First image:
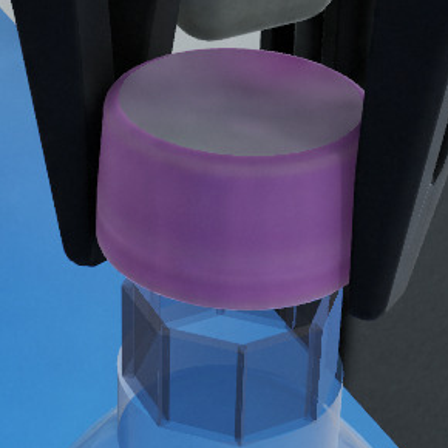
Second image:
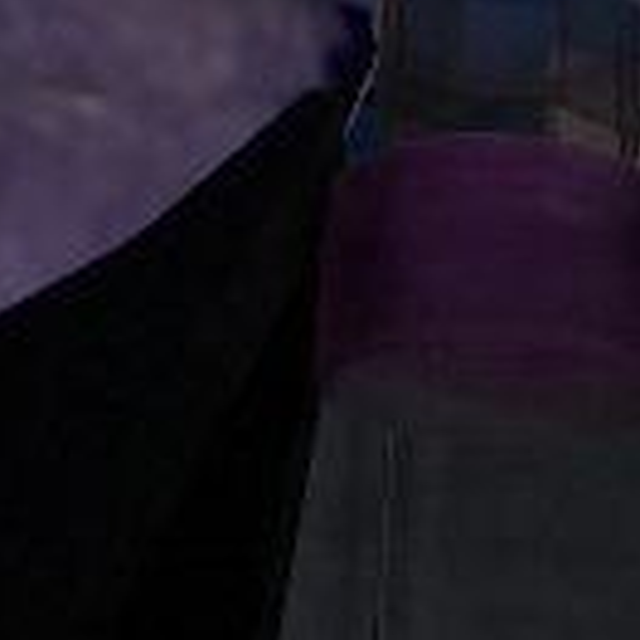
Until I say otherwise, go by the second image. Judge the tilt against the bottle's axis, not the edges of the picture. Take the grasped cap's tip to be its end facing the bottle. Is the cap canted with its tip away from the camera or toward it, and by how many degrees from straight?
Tip away from the camera, 5°

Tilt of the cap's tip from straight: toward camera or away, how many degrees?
Away, 5°

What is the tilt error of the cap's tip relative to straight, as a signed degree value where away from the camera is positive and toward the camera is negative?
+5°
